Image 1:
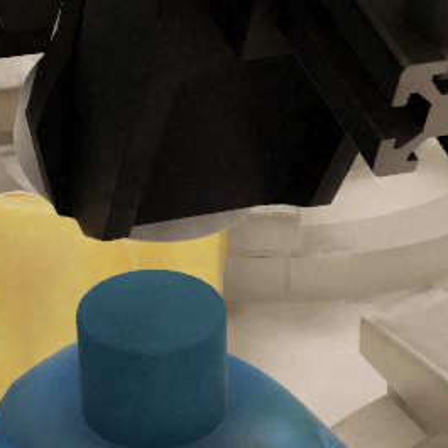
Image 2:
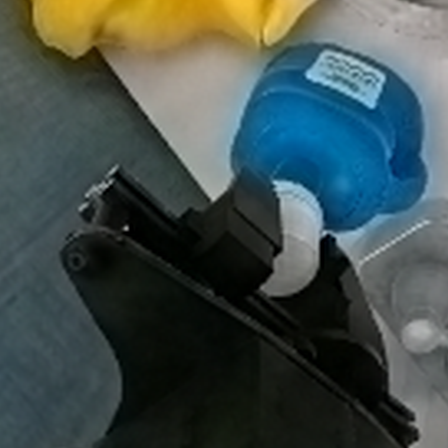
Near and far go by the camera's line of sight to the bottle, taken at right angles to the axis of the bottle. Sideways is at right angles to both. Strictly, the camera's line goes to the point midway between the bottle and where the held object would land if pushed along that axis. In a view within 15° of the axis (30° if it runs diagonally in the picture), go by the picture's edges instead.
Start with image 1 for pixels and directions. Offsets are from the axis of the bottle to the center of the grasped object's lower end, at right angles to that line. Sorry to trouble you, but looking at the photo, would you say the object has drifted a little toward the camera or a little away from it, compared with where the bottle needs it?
toward
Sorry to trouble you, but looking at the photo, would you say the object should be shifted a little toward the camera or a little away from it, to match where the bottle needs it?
away
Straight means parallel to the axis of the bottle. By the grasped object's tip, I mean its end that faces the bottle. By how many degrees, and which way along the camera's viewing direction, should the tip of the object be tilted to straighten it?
11° toward the camera
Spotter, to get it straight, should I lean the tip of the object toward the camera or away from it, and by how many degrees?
Toward the camera, 11°
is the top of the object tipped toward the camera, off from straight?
yes
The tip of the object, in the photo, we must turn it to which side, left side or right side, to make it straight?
right
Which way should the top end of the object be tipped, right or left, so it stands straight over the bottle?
It should be tipped left.
